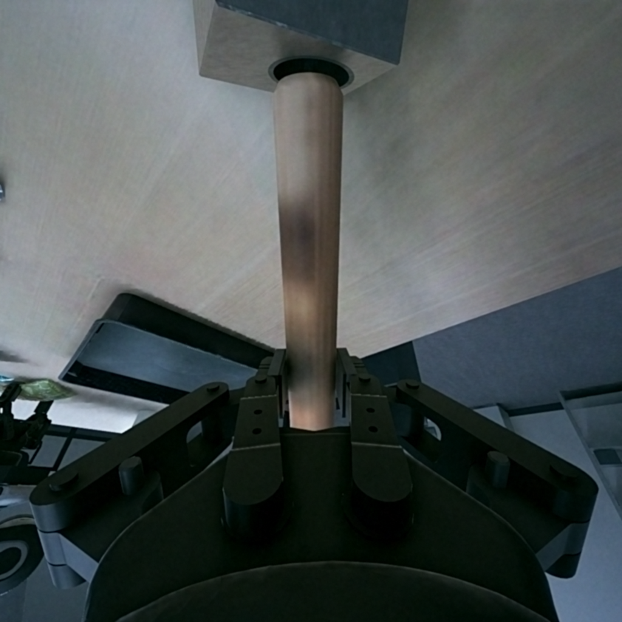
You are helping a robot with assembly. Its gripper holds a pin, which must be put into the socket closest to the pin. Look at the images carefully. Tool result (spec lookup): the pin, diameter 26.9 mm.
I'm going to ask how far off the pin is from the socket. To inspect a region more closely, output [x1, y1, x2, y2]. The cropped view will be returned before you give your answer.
[160, 10, 510, 360]
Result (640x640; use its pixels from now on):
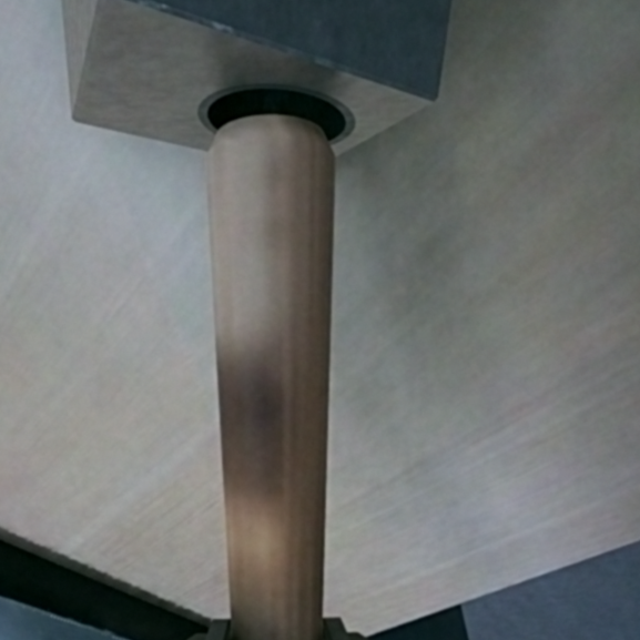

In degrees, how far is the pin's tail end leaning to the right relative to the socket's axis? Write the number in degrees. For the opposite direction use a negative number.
4

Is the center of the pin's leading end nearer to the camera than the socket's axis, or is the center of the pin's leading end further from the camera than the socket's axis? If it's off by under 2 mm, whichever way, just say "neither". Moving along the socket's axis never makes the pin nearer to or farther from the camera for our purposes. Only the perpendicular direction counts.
Nearer

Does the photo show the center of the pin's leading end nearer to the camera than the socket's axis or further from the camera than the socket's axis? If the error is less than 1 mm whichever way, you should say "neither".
Nearer
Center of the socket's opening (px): [276, 122]
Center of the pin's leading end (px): [270, 138]
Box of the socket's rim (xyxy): [207, 88, 346, 148]
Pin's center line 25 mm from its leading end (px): [272, 277]
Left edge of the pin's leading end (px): [211, 138]
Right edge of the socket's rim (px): [345, 127]
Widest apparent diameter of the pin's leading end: 117 px
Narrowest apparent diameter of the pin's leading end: 46 px
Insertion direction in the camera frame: [0.05, -0.92, -0.39]
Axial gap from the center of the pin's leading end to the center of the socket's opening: 3.6 mm
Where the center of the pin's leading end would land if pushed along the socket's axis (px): [271, 115]
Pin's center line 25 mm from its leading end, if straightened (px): [264, 277]
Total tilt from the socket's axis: 4 degrees
